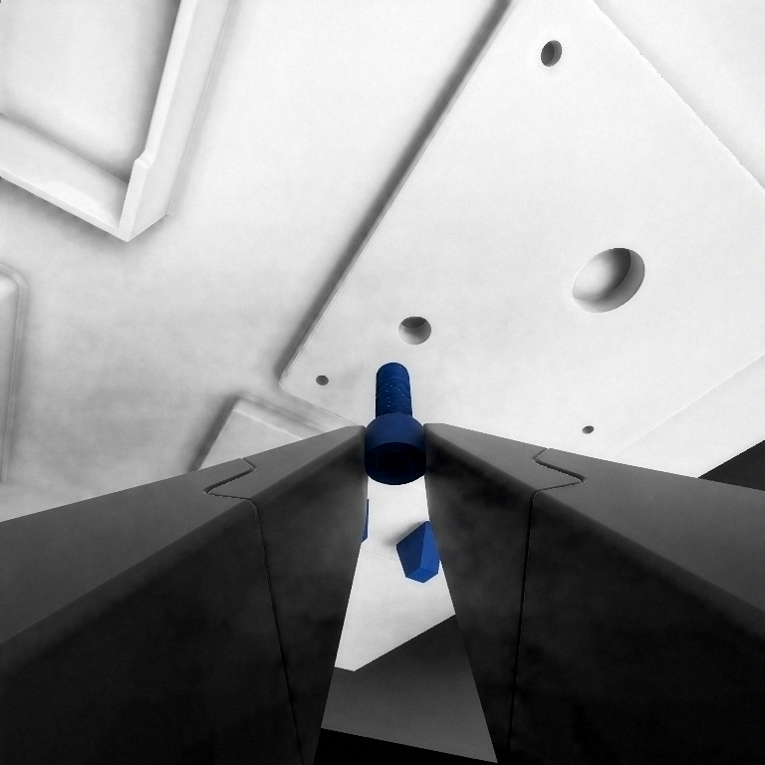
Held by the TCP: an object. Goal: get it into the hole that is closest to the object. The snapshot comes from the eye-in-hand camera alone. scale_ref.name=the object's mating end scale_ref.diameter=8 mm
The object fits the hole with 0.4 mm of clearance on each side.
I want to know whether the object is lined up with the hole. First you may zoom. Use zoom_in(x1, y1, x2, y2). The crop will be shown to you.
zoom_in(270, 250, 510, 490)
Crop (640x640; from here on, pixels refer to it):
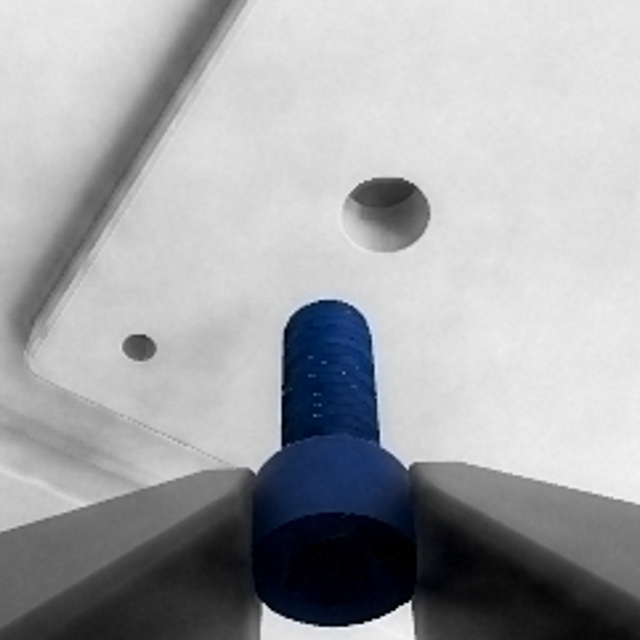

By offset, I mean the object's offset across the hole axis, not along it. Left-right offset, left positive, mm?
6.2 mm

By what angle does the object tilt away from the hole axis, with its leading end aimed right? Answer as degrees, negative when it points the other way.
0

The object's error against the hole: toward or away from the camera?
Away

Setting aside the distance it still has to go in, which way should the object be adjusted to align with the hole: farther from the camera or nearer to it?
Nearer

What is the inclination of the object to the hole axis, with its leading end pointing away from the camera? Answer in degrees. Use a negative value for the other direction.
0

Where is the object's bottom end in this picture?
(327, 335)

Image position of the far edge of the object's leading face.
(330, 370)

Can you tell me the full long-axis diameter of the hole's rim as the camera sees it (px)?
87

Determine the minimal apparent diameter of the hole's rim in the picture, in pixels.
74

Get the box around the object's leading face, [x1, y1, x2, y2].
[282, 299, 371, 370]

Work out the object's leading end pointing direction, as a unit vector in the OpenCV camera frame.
[0.00, -0.62, 0.79]

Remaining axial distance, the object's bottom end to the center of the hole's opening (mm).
17.0 mm

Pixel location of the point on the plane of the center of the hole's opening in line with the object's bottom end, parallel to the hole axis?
(325, 235)

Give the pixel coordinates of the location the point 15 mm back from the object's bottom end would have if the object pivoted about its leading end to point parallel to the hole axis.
(329, 449)
